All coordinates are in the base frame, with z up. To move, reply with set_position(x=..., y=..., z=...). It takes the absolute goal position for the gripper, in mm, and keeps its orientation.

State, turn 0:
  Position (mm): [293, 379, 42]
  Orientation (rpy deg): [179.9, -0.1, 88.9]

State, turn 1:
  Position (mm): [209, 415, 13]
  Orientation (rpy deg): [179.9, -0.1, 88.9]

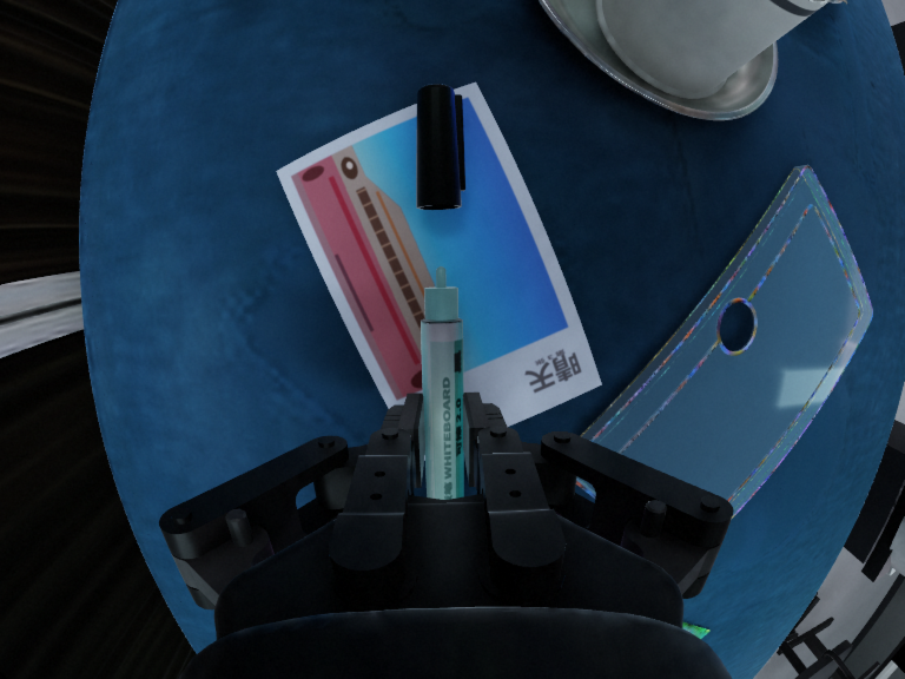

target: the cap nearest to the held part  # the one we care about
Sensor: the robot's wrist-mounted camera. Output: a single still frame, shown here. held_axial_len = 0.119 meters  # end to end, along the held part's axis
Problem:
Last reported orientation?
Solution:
[179.9, -0.1, 88.9]
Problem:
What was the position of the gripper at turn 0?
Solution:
[293, 379, 42]
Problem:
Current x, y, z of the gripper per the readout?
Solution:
[209, 415, 13]
